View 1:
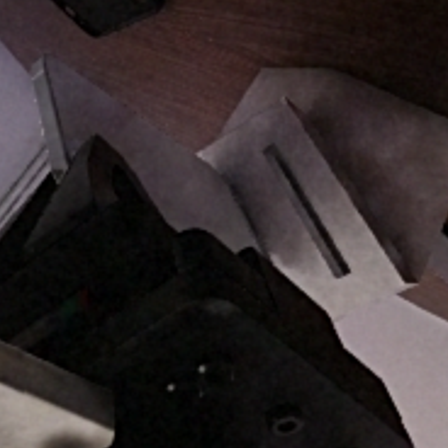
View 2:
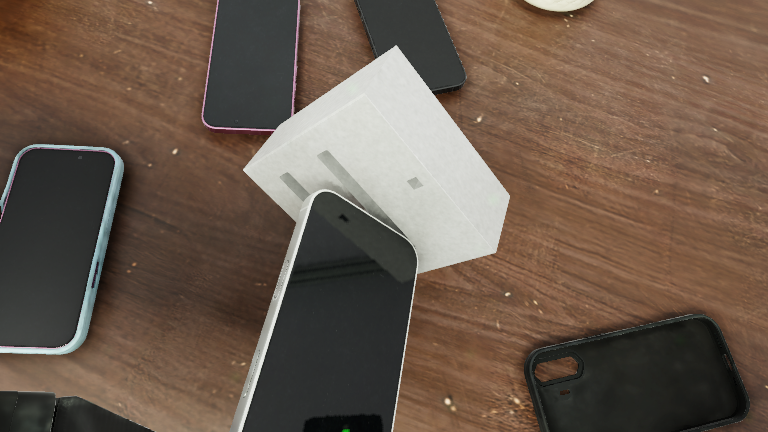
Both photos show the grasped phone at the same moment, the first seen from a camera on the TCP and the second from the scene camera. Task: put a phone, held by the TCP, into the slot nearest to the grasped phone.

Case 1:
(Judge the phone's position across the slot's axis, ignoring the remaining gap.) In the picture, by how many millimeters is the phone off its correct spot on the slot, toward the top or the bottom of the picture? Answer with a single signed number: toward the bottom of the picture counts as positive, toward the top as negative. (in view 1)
-3.1 mm
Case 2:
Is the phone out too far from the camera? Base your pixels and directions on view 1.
Yes
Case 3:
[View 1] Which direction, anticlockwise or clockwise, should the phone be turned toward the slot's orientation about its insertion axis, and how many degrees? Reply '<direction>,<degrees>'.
clockwise,4
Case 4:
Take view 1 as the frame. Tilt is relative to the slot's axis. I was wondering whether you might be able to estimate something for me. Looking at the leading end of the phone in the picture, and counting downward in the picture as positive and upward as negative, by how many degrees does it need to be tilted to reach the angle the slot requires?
-11°
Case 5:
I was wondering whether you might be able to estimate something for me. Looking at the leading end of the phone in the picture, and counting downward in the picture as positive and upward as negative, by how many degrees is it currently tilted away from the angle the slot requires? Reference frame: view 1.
+11°
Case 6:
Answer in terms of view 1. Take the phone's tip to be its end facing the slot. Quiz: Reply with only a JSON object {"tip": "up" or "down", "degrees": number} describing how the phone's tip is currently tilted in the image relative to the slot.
{"tip": "down", "degrees": 11}
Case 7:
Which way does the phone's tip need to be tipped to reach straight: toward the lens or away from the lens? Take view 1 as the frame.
Away from the lens, by 8°.
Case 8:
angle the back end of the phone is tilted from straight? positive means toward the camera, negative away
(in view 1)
-8°
